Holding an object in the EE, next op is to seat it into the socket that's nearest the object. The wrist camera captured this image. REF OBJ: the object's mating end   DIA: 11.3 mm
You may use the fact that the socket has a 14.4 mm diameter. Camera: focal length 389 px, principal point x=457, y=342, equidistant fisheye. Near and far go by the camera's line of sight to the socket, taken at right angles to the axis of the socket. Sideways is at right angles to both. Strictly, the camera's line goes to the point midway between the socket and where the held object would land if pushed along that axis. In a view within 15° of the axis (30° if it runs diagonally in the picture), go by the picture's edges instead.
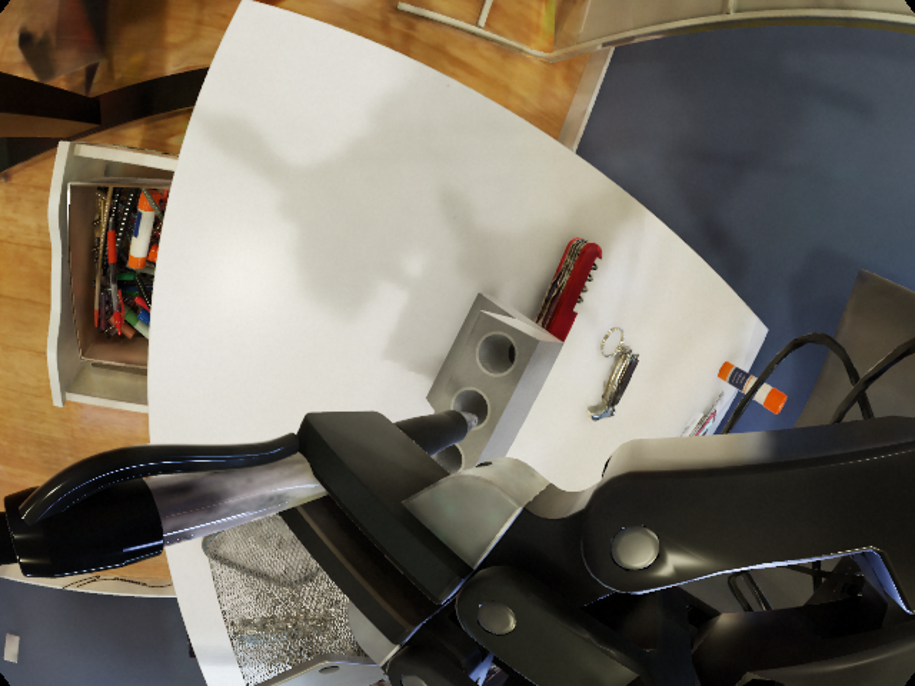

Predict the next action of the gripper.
Tilt the object's back end 5.1° away from the camera, pivoting on its leading end. Shift the object 4.1 mm up in the image. Then slide it straight in.
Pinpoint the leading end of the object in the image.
x=472, y=419
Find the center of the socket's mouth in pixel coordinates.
x=470, y=408
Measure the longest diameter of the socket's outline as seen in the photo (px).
38 px
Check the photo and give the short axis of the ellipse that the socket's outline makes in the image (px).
34 px
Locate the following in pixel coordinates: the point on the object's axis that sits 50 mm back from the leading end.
x=404, y=442
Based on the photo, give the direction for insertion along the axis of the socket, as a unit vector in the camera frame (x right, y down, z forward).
[0.46, 0.02, 0.89]
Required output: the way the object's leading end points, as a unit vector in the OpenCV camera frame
[0.38, 0.06, 0.92]
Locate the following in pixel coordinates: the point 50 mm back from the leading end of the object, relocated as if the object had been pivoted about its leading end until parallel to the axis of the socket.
x=391, y=447
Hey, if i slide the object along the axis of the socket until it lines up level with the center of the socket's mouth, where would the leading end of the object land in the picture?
x=473, y=419
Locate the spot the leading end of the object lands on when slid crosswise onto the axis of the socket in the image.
x=469, y=408
